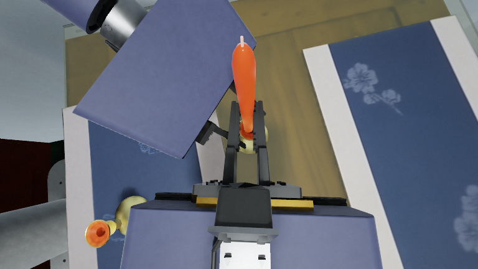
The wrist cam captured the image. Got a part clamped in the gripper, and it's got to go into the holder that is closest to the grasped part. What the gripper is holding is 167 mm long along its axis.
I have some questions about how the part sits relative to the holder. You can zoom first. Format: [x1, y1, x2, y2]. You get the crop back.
[200, 80, 300, 180]
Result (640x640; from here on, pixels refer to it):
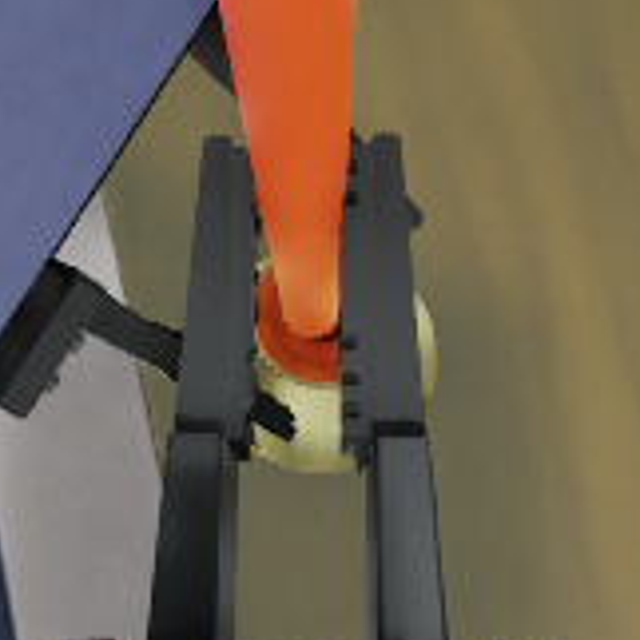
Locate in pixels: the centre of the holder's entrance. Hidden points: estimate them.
(324, 310)
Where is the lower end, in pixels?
(310, 311)
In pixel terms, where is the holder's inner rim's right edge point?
(394, 309)
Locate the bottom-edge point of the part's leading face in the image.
(311, 338)
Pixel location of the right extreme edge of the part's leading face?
(338, 311)
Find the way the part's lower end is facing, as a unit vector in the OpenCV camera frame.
[0.07, 0.14, 0.99]
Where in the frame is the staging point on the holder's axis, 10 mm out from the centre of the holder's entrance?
(325, 301)
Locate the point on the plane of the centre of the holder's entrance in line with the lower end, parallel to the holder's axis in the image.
(310, 319)
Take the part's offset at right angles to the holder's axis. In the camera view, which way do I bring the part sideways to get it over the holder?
To the right
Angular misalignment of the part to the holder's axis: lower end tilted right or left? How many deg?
1° right
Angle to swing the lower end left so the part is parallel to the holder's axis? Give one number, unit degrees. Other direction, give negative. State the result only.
1
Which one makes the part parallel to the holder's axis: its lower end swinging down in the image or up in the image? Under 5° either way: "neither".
neither
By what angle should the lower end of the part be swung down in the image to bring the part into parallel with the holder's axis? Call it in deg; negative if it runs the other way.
1
